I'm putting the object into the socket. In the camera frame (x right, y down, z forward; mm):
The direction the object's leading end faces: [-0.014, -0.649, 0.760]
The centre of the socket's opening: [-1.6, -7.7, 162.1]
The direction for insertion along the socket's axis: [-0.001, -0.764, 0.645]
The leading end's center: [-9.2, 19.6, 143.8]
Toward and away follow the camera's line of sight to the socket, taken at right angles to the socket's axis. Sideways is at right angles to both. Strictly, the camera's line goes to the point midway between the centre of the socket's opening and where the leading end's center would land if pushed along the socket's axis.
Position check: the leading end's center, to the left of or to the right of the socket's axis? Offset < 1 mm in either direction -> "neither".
Left

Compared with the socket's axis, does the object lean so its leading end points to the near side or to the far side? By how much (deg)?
9° to the far side

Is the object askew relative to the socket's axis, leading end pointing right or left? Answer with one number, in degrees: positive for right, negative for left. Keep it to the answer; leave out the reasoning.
0

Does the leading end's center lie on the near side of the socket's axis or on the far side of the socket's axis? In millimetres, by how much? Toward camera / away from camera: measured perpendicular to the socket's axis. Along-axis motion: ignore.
4 mm to the far side
